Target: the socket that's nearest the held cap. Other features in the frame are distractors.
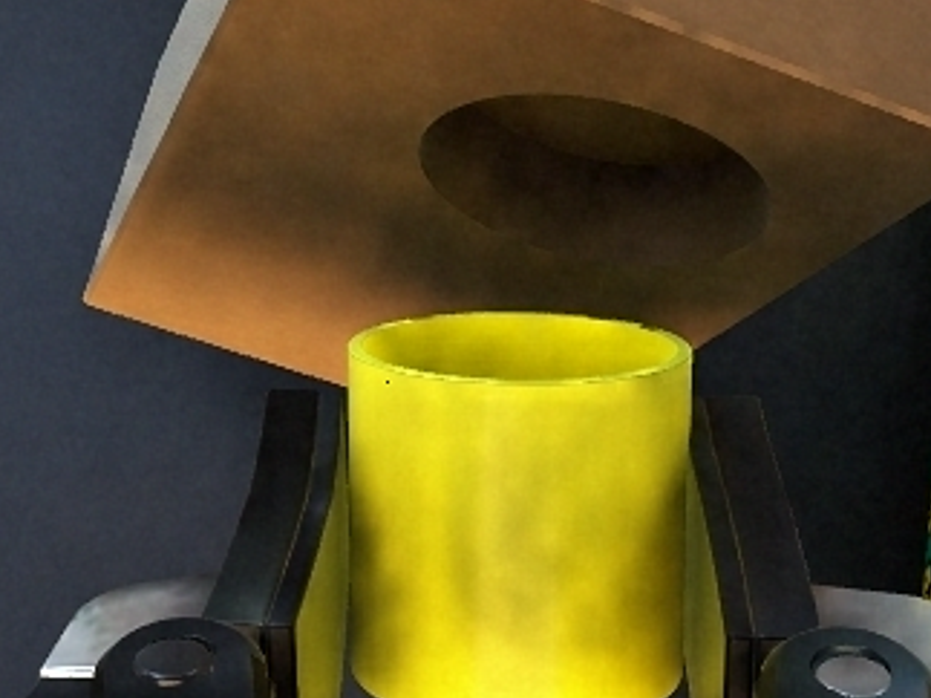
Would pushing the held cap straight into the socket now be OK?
No. Swing the held cap's tail end 10 deg left and 34 deg towards the camera, pivoting on its leading end. Move the held cap 4 mm right and 2 mm away from the camera. Then slide it straight in.
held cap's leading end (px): (519, 344)
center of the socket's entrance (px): (592, 186)
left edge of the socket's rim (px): (418, 151)
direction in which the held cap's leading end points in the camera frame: [0.00, -0.99, -0.12]
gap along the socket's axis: 17 mm
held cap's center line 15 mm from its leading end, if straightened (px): (485, 507)
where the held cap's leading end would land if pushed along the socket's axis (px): (555, 170)
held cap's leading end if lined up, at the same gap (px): (559, 358)
